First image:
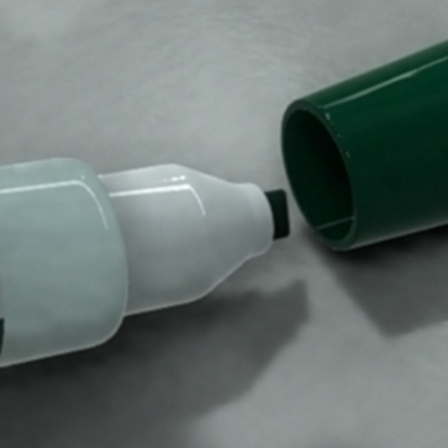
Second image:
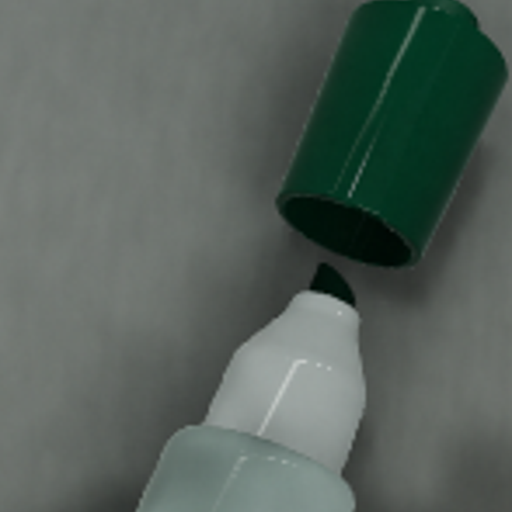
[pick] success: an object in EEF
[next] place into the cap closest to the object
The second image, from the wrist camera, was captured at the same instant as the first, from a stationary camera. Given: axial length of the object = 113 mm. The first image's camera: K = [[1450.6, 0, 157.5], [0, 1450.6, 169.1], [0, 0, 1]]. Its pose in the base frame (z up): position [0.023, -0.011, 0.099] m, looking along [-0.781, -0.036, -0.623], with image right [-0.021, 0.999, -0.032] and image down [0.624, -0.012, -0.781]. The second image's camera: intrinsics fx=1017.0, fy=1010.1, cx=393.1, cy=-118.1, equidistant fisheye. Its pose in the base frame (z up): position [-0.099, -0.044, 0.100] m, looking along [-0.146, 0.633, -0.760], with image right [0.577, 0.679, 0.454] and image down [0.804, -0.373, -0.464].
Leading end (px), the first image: (294, 209)
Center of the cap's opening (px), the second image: (346, 233)
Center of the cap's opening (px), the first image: (317, 175)
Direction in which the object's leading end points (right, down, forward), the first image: [0.90, -0.15, 0.40]
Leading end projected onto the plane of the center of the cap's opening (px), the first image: (321, 200)
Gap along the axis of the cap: 3.1 mm
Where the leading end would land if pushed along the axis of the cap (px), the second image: (344, 241)
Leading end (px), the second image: (332, 267)
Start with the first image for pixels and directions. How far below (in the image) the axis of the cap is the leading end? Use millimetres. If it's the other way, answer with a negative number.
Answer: 2.4
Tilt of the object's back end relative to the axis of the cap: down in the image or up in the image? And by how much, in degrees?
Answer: Up, 7°
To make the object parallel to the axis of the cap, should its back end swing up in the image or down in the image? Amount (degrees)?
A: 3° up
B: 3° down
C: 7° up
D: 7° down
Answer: D
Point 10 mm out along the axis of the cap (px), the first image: (226, 205)
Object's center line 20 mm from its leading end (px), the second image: (262, 444)
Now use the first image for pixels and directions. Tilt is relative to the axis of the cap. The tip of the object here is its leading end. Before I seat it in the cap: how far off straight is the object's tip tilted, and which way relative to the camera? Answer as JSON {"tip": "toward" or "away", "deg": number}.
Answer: {"tip": "away", "deg": 6}
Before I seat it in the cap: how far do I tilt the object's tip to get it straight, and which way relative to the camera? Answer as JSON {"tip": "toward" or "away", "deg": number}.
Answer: {"tip": "toward", "deg": 6}
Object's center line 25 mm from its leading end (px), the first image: (55, 253)
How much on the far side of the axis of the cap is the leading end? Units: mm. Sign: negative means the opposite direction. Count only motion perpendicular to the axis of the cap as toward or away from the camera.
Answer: 1.0
